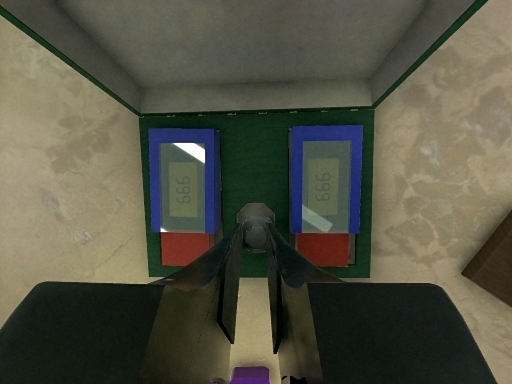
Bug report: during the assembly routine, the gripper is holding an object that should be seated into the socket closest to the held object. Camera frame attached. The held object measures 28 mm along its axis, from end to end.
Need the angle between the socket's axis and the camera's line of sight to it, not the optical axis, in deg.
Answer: 13.1
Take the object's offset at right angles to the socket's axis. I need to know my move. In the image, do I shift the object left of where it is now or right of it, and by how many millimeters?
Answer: Left of it, 2.0 mm
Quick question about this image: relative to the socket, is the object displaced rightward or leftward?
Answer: It's displaced rightward.
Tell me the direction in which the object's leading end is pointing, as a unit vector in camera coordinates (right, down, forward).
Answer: [0.03, 0.07, 1.00]
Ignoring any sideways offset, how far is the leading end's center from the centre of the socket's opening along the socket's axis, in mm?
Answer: Can't tell exactly when looking along the axis: probably 1 to 18 mm. A look from the side would settle it.
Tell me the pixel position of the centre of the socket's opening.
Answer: [255, 222]
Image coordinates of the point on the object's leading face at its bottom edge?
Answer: [257, 250]
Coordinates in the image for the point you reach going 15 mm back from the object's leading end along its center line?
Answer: [257, 234]
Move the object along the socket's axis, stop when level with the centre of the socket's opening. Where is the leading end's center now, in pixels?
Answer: [258, 231]
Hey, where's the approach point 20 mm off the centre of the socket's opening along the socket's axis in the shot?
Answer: [253, 228]
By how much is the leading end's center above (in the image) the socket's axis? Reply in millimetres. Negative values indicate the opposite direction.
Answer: -7.1
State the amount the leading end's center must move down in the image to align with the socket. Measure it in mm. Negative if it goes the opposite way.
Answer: -7.1
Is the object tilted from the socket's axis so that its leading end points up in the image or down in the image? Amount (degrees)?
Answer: 8.8° down
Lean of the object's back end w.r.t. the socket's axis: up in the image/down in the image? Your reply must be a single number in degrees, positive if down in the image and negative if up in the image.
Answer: -8.8
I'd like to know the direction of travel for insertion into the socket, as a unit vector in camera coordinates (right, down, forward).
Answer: [0.05, -0.09, 1.00]
